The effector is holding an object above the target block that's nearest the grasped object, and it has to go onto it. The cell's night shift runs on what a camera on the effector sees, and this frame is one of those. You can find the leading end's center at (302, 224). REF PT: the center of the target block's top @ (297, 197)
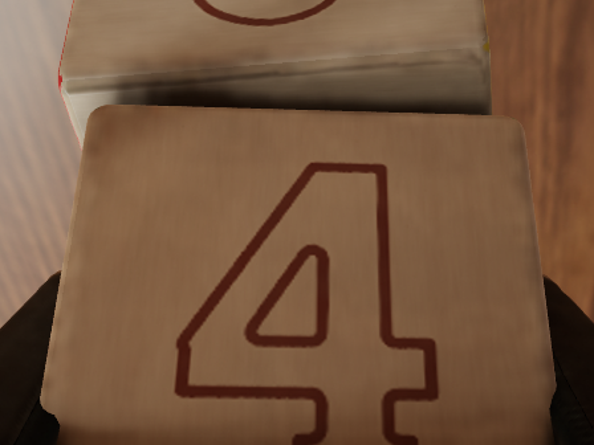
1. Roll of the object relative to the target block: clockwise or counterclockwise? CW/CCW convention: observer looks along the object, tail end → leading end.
Clockwise

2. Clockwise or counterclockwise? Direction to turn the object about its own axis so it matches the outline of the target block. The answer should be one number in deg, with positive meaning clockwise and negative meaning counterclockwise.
-9.0

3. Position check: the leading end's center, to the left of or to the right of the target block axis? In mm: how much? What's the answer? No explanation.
0 mm

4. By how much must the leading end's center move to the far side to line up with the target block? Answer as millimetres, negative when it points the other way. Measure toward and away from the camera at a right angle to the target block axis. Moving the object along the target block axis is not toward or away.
-2

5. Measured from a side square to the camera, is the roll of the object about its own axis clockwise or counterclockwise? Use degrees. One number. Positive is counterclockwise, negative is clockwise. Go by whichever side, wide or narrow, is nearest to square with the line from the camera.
-1.2

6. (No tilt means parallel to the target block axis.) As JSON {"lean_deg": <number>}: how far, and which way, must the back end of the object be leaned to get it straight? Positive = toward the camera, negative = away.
{"lean_deg": 4.3}

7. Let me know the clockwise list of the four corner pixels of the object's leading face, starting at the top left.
(86, 98), (527, 111), (471, 323), (117, 317)

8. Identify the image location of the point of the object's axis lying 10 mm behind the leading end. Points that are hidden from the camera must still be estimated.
(299, 347)

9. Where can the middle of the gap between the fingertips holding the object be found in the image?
(299, 343)

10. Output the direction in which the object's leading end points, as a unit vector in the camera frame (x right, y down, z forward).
[-0.02, -0.71, 0.70]

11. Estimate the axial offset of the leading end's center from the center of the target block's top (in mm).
1

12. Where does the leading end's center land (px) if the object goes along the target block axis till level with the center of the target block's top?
(302, 209)
